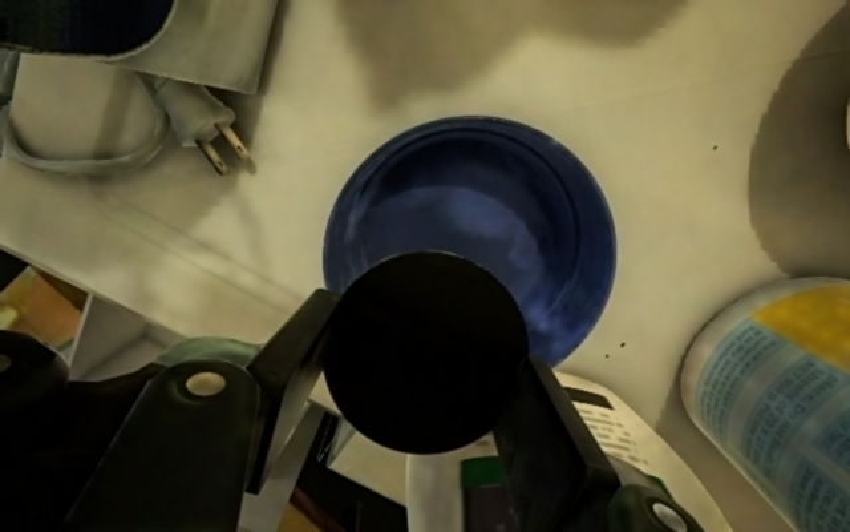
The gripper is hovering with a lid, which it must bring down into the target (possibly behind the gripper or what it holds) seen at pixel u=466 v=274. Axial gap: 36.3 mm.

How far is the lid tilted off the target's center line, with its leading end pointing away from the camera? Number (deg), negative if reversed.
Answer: +14

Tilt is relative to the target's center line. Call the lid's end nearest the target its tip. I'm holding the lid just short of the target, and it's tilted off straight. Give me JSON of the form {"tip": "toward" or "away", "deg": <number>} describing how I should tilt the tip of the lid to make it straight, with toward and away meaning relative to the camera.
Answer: {"tip": "toward", "deg": 14}

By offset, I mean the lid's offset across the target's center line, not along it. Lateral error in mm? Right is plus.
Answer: -14.6 mm

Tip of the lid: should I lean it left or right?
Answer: Right.

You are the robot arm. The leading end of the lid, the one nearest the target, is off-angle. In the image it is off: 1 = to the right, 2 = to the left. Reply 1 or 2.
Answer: 2

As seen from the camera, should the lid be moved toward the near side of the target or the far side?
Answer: near

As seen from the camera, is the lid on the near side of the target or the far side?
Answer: far
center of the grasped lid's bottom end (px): (424, 338)
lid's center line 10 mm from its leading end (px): (426, 349)
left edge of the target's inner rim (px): (327, 283)
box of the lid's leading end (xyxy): [334, 249, 512, 423]
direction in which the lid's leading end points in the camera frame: [-0.05, -0.09, 0.99]
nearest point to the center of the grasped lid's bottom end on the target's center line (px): (477, 321)
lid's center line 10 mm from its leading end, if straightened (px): (423, 359)
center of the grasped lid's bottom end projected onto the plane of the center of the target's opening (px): (427, 287)
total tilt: 15 deg
